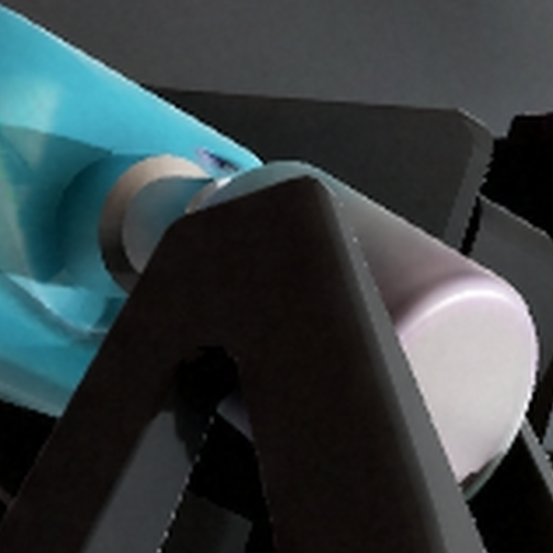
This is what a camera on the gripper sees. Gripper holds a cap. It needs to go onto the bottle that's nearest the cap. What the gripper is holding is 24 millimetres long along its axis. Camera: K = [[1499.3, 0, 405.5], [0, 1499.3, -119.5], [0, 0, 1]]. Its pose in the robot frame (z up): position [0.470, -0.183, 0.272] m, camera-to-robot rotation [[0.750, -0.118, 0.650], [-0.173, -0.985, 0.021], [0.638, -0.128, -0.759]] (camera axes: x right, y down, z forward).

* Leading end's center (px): x=258, y=277
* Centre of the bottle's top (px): x=227, y=233
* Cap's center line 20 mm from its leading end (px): x=407, y=384
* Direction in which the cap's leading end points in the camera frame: [-0.65, -0.22, 0.73]
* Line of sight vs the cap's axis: 45.3 degrees
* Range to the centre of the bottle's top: 14.1 cm
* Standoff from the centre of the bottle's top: 6.6 mm
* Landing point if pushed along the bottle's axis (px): x=217, y=271
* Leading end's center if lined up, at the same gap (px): x=268, y=237
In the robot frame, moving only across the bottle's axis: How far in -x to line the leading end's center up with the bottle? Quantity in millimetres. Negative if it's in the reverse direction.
-1.7
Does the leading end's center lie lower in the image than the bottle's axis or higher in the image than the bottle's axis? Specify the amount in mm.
Lower, 3.4 mm
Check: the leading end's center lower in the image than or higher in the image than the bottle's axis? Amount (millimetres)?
Lower, 3.4 mm
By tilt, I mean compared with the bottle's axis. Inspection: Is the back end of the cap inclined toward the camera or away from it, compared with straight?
The back end is inclined 6.9° away from the camera.
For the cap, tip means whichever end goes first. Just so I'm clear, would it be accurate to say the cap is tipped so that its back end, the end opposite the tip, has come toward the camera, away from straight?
No
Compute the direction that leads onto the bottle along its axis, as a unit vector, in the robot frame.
[0.00, 0.00, -1.00]
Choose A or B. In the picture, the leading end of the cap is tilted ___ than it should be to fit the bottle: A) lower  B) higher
B
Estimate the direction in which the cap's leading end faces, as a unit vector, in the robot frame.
[0.01, 0.35, -0.94]
